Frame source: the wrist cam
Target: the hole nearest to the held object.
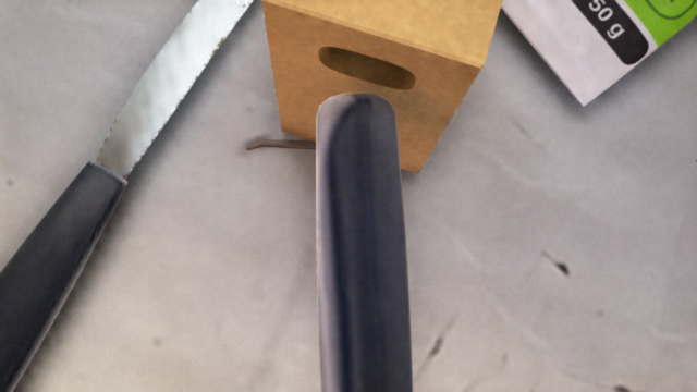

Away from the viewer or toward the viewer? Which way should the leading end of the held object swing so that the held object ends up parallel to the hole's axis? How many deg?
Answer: 8° away
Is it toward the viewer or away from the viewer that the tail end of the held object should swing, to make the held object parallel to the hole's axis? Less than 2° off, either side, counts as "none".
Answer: Toward
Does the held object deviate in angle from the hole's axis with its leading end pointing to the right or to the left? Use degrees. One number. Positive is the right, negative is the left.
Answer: -20
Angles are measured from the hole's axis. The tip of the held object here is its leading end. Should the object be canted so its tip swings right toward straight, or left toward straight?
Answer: Right
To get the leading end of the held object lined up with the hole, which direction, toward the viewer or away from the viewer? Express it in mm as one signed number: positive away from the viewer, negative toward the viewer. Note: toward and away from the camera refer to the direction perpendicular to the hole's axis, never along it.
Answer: 0
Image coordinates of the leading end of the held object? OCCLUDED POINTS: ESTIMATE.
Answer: (355, 93)
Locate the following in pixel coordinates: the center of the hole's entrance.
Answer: (366, 68)
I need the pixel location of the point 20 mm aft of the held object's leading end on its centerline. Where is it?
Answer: (359, 221)
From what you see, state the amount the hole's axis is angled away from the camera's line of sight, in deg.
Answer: 69
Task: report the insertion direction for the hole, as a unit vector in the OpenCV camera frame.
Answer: [0.30, -0.93, 0.20]
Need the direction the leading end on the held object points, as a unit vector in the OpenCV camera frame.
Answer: [-0.04, -1.00, 0.05]
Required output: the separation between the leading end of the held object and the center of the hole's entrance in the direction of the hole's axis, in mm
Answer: 5
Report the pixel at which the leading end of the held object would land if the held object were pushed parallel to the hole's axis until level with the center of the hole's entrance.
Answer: (363, 67)
